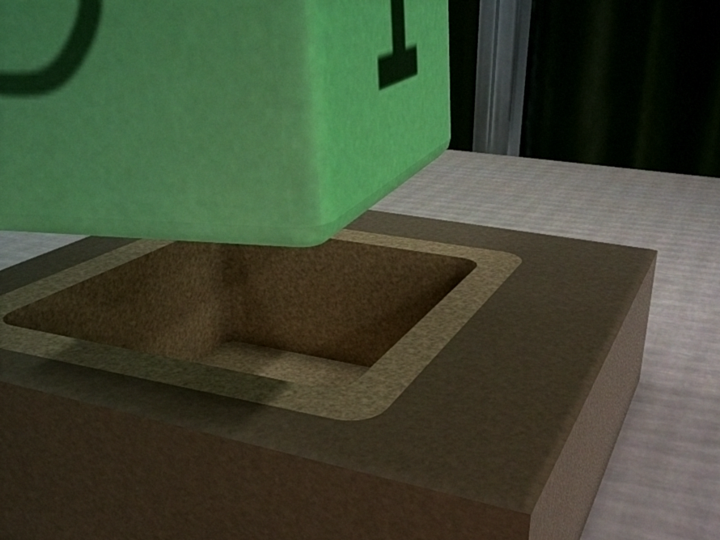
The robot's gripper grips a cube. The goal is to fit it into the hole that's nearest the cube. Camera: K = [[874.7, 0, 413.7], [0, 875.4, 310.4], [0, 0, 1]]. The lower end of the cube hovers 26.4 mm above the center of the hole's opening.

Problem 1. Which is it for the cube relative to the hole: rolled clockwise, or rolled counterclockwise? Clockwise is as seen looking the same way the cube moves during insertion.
Counterclockwise
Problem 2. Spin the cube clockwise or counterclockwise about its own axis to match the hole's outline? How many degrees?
Clockwise, 4.3°
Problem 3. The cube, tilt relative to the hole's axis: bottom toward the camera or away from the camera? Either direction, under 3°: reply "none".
none
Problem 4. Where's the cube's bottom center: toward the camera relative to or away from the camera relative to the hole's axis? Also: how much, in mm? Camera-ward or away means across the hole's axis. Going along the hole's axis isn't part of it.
Toward, 15.1 mm
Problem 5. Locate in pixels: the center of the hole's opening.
(263, 287)
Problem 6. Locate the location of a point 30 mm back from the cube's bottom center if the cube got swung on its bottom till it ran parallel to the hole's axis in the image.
(214, 22)
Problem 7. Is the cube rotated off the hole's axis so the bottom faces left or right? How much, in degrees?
Right, 3.4°
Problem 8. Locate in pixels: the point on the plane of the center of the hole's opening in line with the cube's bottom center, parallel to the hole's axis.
(230, 315)
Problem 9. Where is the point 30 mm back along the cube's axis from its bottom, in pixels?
(203, 22)
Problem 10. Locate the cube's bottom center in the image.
(223, 187)
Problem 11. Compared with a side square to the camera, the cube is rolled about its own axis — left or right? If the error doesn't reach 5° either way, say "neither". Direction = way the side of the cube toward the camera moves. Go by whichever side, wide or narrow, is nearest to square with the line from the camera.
Left
